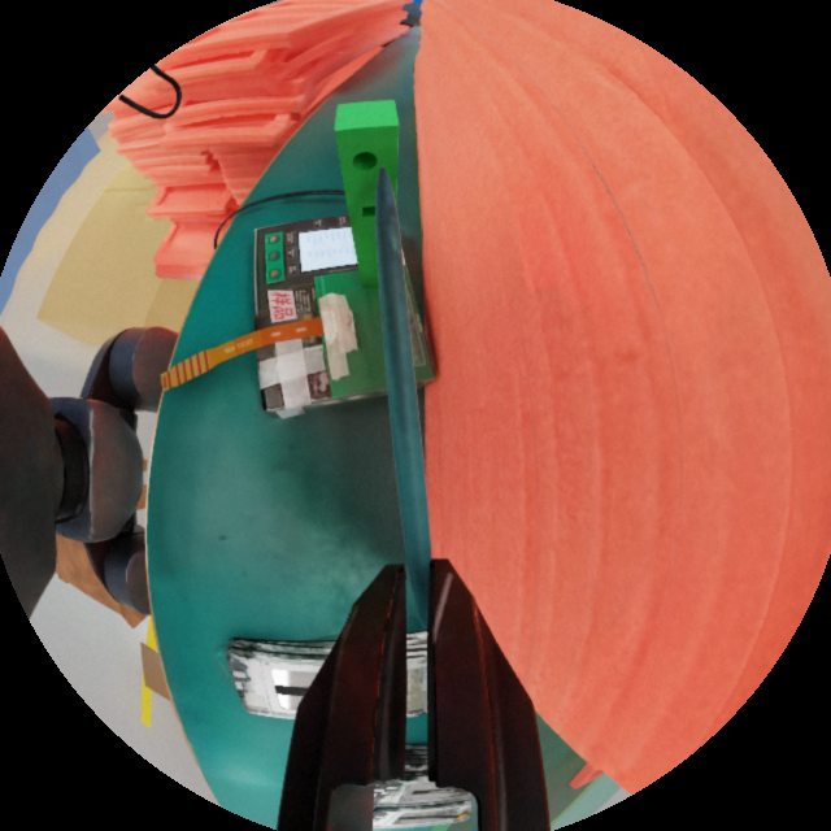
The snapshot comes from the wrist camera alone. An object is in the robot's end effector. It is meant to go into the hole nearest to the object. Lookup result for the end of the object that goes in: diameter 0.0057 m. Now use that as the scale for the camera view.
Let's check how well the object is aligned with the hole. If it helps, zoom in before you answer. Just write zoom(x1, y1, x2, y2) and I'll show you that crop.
zoom(310, 110, 440, 240)
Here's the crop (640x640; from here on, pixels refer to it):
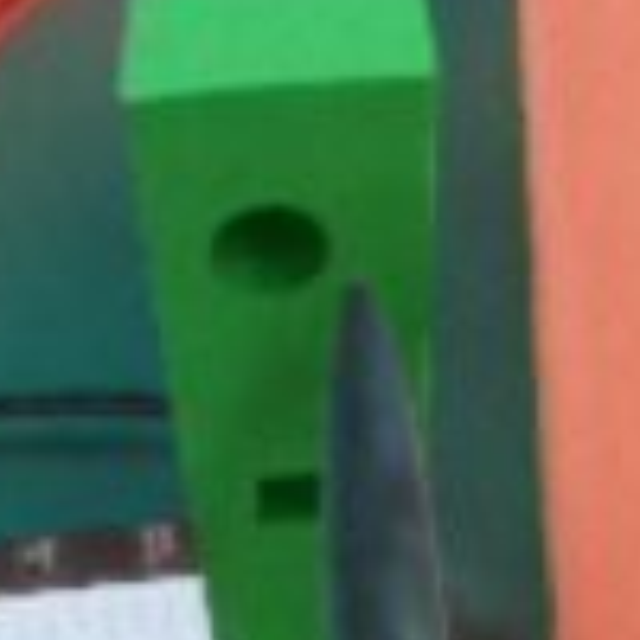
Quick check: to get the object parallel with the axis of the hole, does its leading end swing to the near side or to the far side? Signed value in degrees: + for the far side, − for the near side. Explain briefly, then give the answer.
If it were straight, the object would be seen about 38° from end-on
It's seen about 41° from end-on
Its back end leans 41 - 38 = 3° to the far side, so its leading end points to the near side
Answer: 3
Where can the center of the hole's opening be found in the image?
[269, 251]
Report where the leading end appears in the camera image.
[355, 287]
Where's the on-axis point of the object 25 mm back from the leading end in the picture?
[377, 560]
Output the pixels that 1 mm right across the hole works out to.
15.0
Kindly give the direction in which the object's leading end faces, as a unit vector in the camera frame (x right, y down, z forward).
[-0.10, -0.99, 0.03]
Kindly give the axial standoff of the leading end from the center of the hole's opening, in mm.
6.4 mm
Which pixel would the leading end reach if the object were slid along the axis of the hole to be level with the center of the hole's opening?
[351, 235]
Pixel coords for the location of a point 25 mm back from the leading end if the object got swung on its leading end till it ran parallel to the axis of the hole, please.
[379, 544]
